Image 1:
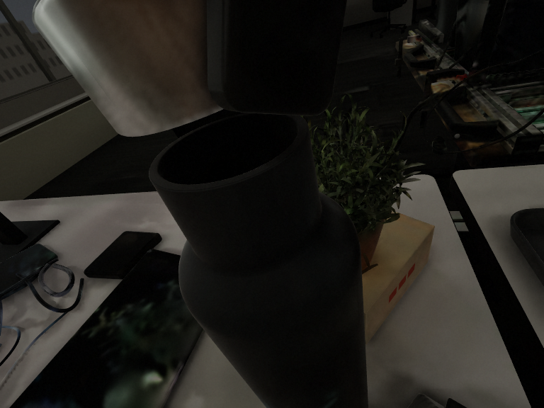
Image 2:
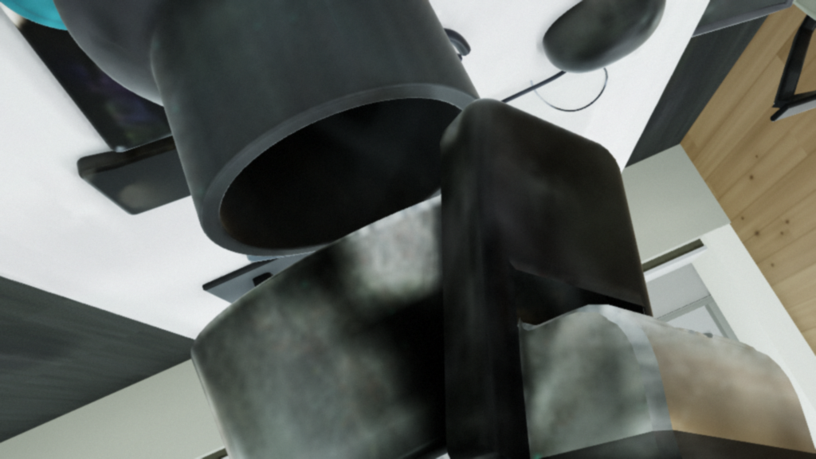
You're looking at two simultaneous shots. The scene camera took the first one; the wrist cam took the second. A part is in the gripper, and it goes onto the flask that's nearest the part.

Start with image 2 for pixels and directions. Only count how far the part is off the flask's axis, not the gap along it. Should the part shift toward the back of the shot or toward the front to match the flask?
Toward the back

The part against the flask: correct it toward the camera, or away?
away

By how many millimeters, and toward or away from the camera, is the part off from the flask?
4 mm toward the camera.

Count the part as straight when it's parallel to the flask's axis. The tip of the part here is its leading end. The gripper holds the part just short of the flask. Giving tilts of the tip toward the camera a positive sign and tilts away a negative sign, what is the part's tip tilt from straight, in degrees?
+6°

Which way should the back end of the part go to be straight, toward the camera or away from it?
Toward the camera, by 6°.

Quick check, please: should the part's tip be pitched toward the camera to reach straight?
No

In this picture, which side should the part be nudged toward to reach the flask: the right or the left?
It should be nudged toward the right.

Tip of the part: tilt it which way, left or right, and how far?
3° to the right

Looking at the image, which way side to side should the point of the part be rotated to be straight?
Right

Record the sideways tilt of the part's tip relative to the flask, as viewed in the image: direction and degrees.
Left, 3°
